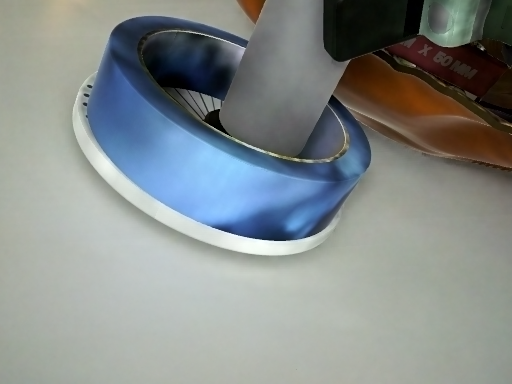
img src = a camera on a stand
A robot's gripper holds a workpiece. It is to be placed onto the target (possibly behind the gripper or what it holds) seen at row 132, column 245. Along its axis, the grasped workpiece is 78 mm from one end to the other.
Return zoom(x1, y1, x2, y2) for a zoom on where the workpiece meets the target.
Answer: zoom(100, 0, 390, 290)
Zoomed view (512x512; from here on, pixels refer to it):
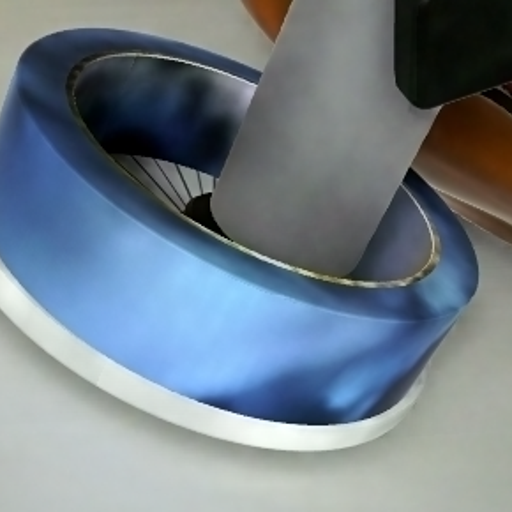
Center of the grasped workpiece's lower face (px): [285, 227]
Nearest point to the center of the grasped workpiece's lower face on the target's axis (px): [265, 217]
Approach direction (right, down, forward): [-0.43, 0.75, 0.50]
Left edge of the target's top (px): [189, 197]
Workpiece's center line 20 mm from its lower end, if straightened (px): [332, 141]
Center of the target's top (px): [256, 233]
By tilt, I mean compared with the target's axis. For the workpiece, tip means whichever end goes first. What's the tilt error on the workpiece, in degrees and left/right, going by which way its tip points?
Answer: 3° right
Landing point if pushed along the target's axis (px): [277, 243]
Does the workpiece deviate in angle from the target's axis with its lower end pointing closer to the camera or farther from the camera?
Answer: Farther
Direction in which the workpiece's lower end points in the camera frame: [-0.37, 0.74, 0.56]
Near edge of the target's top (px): [239, 263]
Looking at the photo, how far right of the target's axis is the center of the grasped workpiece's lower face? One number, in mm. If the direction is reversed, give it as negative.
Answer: 4.5
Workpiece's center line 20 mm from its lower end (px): [326, 140]
